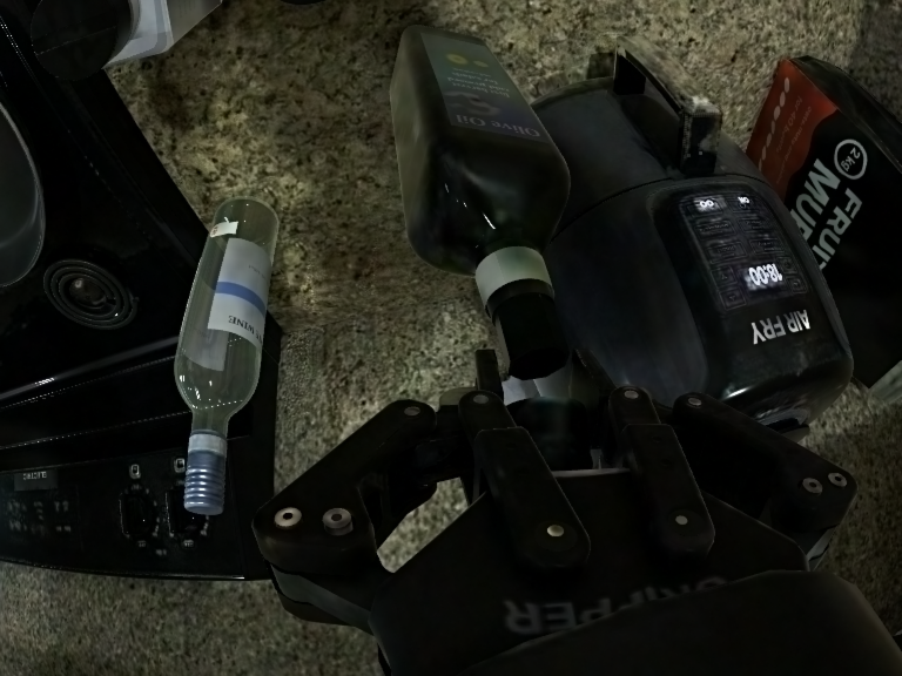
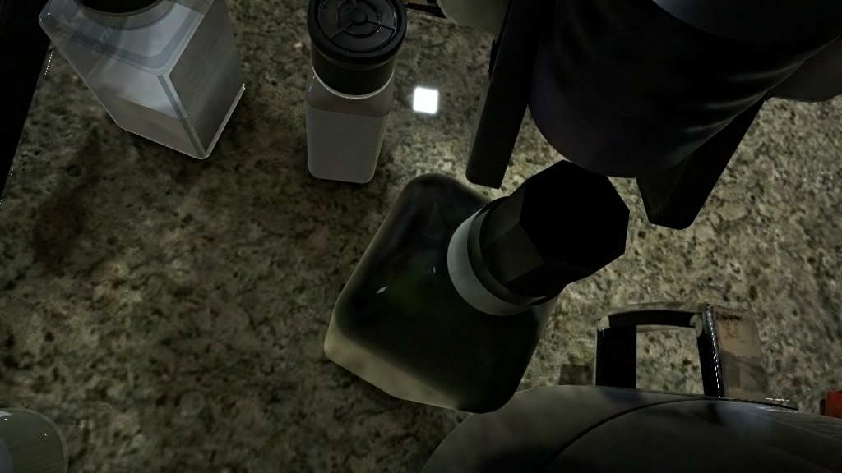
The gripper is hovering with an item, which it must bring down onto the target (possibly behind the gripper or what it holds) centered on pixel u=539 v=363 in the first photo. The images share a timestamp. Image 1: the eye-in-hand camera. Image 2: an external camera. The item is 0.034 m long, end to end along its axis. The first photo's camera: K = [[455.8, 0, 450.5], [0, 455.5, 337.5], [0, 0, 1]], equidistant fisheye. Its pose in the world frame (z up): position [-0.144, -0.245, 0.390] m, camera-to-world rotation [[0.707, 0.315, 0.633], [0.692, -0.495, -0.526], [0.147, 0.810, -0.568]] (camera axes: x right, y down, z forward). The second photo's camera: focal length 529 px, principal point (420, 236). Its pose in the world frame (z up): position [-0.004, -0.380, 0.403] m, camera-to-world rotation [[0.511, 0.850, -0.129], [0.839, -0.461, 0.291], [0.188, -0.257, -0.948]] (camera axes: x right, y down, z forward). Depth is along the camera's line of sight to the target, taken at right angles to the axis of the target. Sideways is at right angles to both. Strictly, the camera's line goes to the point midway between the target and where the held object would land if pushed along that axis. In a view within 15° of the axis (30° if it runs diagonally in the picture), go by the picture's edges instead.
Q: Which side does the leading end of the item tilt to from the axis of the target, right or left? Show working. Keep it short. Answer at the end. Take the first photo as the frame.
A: Leading end at (540, 415)
10 mm back along its center line: (543, 443)
If it were straight, that would be at (547, 442)
The difference has a component of 4.7 px left
At about 3.05 px/mm, that's 4.7 / 3.05 = 1.5 mm
Its back end leans asin(1.5 / 10) = 9° that way, so its leading end points right
Answer: right
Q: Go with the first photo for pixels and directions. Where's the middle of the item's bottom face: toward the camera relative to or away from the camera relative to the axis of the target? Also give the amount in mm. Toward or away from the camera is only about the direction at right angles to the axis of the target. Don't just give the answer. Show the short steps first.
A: The first photo: leading end at (540, 415), target at (539, 363)
The second photo: leading end at (616, 92), target at (576, 216)
Let g be the gap along the axis, d the offset away from the first photo's camera, and s the offset to the right in the first photo
s ≈ -4.5 mm
In the first photo it looks 17.1 mm out along the axis: 0.88 g + 0.48 d + 0.01 s = 17.1
In the second photo it looks -13.9 mm across the axis (down is positive): 0.87 d + 0.5 s = -13.9
Solving: g = 26.8 mm, d = -13.4 mm
Answer: toward, 13.4 mm
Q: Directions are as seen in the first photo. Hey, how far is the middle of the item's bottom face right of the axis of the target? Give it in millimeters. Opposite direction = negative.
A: -4.5
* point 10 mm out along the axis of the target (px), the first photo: (545, 385)
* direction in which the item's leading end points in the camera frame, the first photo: [0.01, -0.84, 0.55]
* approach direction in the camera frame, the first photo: [-0.15, -0.81, 0.57]
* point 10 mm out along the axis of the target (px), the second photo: (600, 201)
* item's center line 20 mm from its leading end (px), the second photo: (675, 13)
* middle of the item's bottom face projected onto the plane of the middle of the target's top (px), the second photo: (549, 156)
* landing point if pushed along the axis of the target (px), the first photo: (522, 349)
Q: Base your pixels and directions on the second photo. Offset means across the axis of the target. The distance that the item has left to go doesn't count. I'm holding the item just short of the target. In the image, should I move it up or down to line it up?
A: down
